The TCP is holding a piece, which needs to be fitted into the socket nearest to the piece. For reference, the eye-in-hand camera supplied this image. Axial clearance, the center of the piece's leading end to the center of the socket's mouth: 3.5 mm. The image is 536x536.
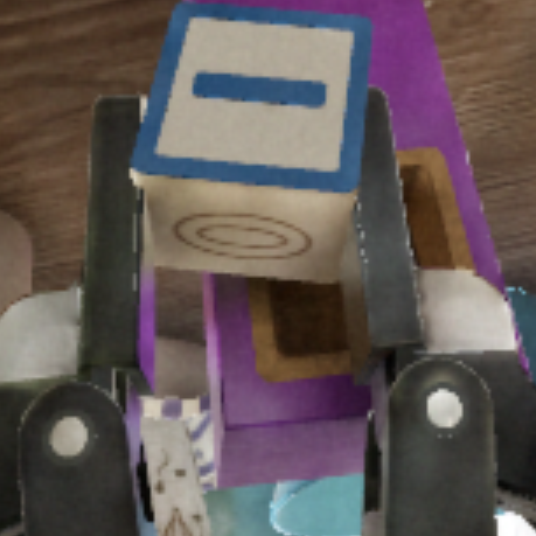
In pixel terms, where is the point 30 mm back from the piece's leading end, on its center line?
[256, 84]

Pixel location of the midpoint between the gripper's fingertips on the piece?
[239, 114]

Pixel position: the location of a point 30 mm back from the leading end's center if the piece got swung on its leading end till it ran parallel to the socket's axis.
[271, 83]

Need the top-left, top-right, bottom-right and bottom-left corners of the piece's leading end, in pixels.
[187, 108], [354, 128], [337, 294], [148, 269]

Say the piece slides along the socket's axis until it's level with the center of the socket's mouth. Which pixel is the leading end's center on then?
[255, 205]

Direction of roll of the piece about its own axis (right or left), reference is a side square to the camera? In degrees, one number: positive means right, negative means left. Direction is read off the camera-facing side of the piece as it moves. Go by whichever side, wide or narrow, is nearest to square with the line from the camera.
-9

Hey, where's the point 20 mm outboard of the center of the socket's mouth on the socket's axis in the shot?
[379, 189]

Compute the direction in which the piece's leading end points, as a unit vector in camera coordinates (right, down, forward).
[-0.02, 0.63, 0.77]

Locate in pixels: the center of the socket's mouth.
[358, 253]

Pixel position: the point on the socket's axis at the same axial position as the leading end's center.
[362, 243]

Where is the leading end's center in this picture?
[257, 194]

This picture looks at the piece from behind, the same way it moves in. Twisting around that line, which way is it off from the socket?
Clockwise.

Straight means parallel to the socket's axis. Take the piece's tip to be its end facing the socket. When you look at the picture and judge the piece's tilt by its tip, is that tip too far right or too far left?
The tip is too far right.

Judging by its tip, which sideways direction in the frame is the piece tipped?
Right

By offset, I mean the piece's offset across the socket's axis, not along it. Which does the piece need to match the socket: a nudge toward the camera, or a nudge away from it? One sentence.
It needs a nudge toward the camera.
